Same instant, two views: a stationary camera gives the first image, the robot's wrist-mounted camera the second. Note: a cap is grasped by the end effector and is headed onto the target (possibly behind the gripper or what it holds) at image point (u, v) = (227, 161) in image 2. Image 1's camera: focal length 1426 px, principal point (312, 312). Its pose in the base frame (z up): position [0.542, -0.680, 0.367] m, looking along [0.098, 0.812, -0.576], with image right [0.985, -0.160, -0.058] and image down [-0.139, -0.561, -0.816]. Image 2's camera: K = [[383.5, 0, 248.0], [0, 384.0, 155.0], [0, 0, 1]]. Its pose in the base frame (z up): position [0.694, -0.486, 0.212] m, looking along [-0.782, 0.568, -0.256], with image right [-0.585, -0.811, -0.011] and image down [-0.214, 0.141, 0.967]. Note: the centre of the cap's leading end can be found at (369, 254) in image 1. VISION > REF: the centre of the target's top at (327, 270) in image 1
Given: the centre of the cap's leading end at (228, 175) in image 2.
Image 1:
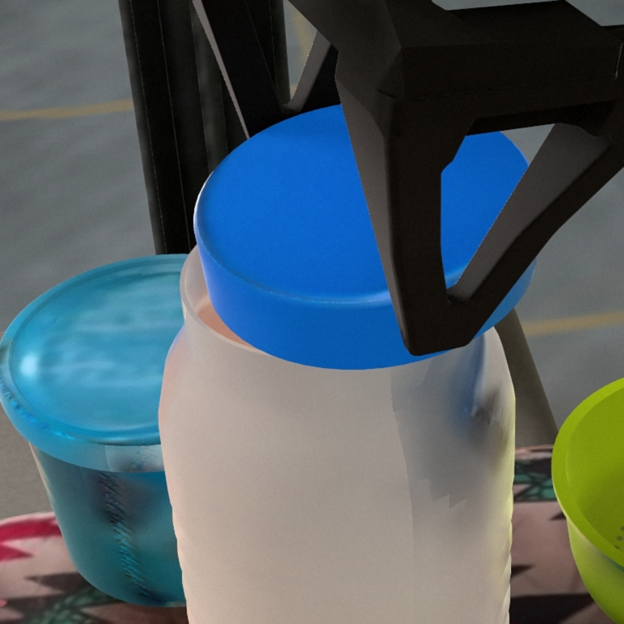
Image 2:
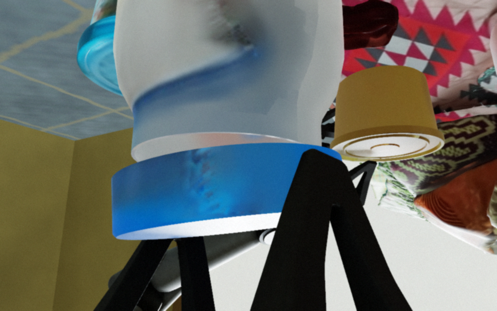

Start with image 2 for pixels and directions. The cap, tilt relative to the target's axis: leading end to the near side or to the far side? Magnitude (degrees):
0 degrees
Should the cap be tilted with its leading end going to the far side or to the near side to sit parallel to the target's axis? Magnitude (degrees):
0 degrees
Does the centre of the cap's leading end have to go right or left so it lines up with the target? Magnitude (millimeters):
0.6 mm left
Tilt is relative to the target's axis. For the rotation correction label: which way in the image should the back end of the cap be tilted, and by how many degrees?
Left, 7°
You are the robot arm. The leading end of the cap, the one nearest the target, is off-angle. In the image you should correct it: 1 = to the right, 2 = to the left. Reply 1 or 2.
1
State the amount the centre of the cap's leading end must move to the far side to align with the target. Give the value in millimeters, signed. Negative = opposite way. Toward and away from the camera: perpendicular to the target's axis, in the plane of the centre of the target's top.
12.1
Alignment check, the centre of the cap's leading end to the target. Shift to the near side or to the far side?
far side
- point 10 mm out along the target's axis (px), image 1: (325, 235)
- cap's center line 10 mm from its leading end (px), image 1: (365, 221)
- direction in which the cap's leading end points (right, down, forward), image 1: [0.12, 0.75, 0.65]
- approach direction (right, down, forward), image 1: [0.06, 0.82, 0.58]
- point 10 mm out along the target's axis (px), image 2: (227, 186)
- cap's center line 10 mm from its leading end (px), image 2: (231, 203)
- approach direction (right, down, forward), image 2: [0.01, -0.97, 0.26]
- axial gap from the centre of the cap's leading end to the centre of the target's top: 8.1 mm
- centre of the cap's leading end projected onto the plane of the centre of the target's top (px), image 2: (229, 153)
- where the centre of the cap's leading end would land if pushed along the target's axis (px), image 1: (371, 283)
